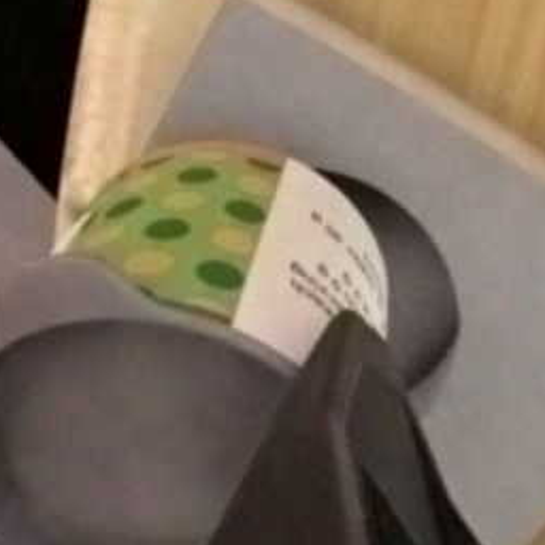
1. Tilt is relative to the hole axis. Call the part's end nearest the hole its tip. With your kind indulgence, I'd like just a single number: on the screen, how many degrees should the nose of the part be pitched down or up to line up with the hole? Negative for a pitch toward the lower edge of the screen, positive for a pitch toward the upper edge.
-14°

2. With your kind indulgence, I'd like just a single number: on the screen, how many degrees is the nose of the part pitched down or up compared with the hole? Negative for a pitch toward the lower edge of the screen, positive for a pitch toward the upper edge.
+14°

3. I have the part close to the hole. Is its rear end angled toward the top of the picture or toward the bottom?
Bottom

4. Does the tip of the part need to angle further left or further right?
Further right

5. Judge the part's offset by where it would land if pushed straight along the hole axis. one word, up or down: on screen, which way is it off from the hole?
up

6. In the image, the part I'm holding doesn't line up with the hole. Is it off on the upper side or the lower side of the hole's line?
upper

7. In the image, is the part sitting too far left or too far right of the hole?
Left

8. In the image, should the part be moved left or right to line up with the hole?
Right

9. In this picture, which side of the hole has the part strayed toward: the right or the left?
It has strayed toward the left.
